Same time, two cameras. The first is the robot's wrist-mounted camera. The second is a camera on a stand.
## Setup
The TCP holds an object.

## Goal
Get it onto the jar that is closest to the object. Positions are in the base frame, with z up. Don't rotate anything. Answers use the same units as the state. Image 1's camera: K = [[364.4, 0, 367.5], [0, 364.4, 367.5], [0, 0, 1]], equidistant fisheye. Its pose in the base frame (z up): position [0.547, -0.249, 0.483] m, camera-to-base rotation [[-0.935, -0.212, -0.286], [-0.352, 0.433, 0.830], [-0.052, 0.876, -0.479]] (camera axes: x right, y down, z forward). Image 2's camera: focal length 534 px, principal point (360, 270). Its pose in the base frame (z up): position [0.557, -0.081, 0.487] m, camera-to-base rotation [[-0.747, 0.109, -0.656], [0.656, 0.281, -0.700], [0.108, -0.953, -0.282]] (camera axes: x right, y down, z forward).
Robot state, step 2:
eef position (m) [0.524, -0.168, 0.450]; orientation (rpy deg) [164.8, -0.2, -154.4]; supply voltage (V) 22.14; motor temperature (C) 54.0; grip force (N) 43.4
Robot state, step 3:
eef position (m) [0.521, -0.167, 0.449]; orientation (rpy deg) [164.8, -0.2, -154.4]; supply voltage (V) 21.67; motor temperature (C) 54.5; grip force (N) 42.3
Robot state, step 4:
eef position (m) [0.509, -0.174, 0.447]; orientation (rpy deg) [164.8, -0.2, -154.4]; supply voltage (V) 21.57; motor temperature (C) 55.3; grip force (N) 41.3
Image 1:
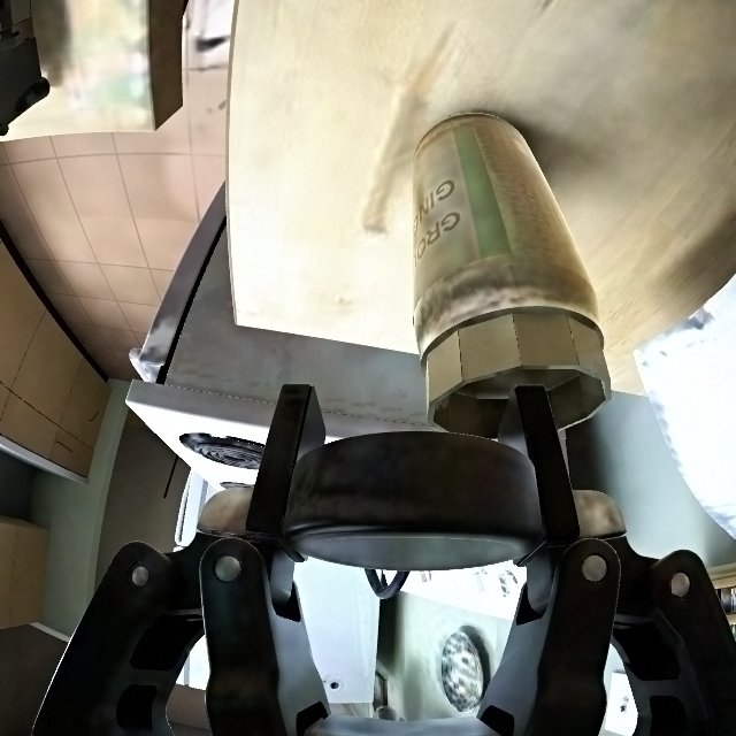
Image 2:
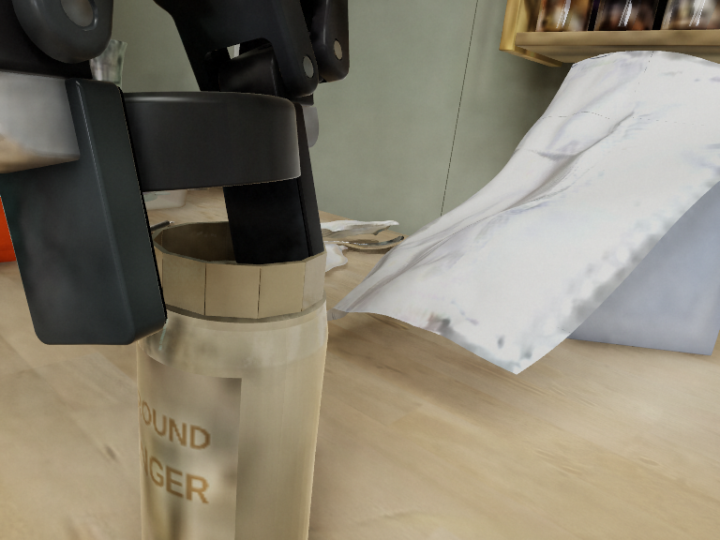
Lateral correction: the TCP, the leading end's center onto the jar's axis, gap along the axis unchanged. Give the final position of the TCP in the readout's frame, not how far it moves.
[0.488, -0.185, 0.447]

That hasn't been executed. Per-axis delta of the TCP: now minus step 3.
[-0.012, -0.007, -0.002]

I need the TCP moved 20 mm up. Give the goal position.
[0.509, -0.174, 0.467]

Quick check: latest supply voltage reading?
21.57 V
